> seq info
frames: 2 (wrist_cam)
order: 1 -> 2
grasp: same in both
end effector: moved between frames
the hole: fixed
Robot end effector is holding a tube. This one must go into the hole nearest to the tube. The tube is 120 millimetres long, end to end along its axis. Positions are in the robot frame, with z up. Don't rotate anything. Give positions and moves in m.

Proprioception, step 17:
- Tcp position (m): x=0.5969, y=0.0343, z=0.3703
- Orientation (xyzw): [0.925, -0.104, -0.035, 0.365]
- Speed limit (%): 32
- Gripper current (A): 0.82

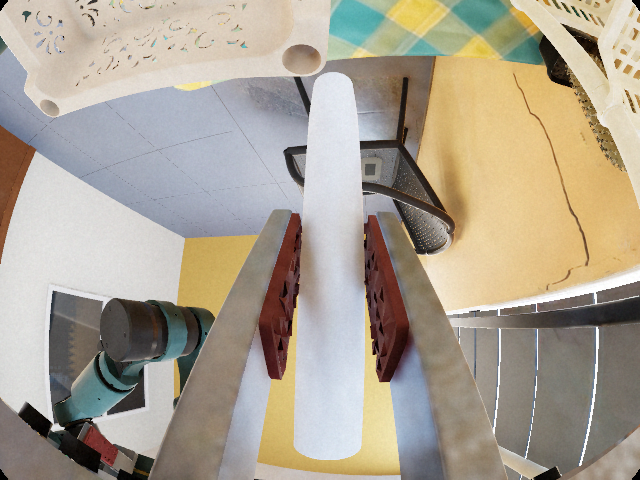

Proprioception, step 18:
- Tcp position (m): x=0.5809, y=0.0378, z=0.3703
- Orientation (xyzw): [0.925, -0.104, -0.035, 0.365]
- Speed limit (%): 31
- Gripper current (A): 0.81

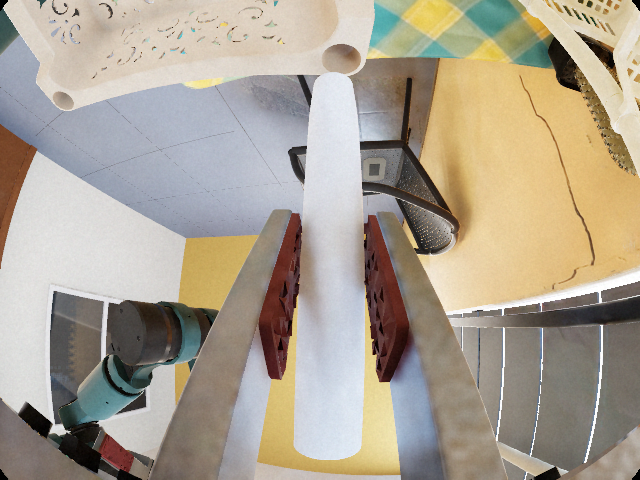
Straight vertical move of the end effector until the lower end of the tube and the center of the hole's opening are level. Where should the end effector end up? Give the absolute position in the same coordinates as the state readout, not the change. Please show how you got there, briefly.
Now at x=0.5809, y=0.0378, z=0.3703
Move by x=0.0000, y=0.0000, z=-0.0136
x: 0.5809 + 0.0000 = 0.5809
y: 0.0378 + 0.0000 = 0.0378
z: 0.3703 - 0.0136 = 0.3567
Answer: x=0.5809, y=0.0378, z=0.3567

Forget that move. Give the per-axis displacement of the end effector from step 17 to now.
x=-0.0160, y=0.0035, z=0.0000

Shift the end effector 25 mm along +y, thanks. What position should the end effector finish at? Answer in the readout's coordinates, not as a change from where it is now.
x=0.5809, y=0.0628, z=0.3703
